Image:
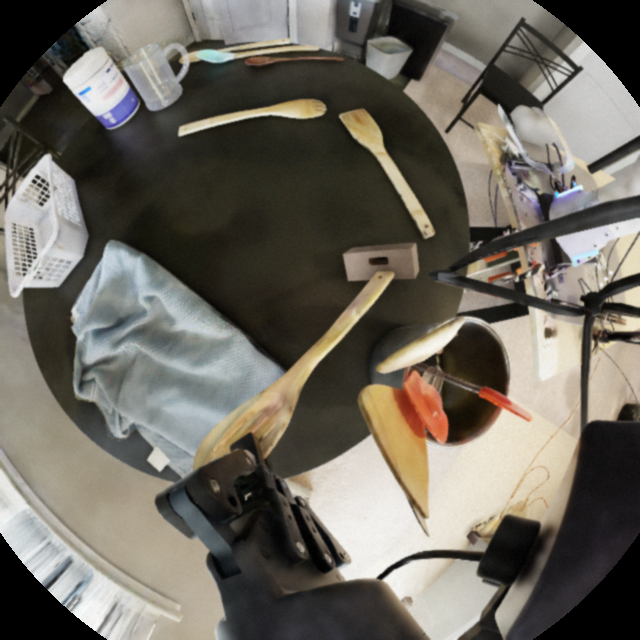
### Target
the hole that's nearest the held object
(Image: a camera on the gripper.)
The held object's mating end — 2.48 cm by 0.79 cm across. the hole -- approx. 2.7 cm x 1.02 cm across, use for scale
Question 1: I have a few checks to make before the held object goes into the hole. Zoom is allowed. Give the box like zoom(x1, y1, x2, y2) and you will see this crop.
zoom(340, 210, 440, 310)
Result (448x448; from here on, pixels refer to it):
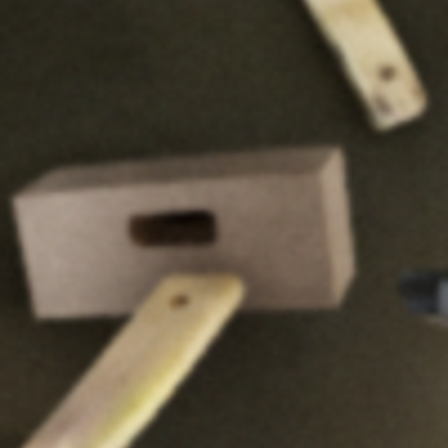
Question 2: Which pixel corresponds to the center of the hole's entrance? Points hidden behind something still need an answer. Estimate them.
(172, 229)
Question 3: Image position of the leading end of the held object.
(207, 283)
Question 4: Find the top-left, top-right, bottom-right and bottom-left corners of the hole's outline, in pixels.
(125, 215), (214, 209), (219, 243), (131, 248)
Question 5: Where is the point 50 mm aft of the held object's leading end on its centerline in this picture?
(129, 374)
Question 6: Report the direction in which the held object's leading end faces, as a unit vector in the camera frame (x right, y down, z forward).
[0.57, -0.58, 0.58]
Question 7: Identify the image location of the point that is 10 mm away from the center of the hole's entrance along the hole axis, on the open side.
(162, 238)
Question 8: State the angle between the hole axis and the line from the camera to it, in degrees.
22.6 deg
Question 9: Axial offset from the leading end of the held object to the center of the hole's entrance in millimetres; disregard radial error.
Hard to tell from this far: about 0 to 32 mm. A closer look would settle it.
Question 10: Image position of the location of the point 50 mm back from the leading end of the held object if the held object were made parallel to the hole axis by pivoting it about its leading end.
(156, 344)
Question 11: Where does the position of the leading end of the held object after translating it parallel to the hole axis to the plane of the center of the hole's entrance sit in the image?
(211, 279)
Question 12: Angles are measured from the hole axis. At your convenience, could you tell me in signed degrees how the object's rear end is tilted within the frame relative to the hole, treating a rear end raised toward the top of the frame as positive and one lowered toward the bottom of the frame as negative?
-12.1°
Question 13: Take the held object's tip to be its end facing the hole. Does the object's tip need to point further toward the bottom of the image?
Yes
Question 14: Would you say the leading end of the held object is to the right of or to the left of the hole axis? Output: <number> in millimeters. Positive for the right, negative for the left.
13.0
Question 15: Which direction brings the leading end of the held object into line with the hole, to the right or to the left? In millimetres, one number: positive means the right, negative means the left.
-13.0
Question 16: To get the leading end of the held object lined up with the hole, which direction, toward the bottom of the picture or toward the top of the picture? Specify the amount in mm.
up, 12.9 mm
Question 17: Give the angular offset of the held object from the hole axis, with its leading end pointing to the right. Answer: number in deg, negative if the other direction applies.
7.6
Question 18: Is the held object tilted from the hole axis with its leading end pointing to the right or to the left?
right
